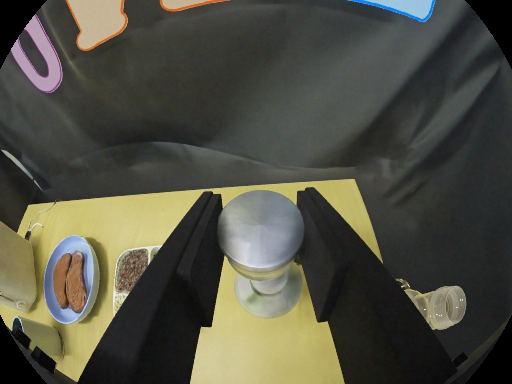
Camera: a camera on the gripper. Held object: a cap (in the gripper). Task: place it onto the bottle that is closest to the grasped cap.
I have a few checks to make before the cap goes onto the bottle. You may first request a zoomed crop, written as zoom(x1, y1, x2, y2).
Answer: zoom(160, 170, 310, 320)
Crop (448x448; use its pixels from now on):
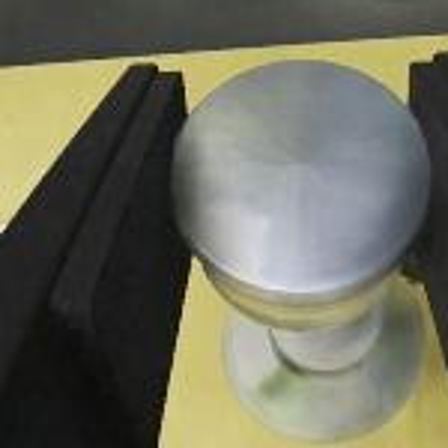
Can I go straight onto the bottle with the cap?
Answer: Not yet. Move the cap 3.9 mm to the right and 1.9 mm toward the top of the picture. Then guide it straight on.
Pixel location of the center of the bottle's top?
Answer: x=326, y=298
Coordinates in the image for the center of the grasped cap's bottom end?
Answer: x=302, y=232
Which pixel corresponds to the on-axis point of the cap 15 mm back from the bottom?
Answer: x=301, y=190
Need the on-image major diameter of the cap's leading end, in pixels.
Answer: 206
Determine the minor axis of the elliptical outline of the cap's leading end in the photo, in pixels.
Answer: 192
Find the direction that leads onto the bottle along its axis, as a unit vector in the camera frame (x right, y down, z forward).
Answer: [0.05, 0.59, 0.80]
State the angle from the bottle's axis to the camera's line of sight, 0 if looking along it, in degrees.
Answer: 13
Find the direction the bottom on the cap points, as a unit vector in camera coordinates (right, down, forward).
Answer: [0.03, 0.58, 0.82]
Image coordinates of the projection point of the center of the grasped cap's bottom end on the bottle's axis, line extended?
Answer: x=329, y=219
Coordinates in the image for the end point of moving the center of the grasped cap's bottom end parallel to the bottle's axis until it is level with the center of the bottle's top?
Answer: x=308, y=307
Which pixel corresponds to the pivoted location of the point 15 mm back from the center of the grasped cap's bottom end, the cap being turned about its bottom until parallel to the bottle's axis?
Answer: x=298, y=188
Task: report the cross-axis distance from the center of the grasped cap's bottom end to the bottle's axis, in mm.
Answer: 4.3
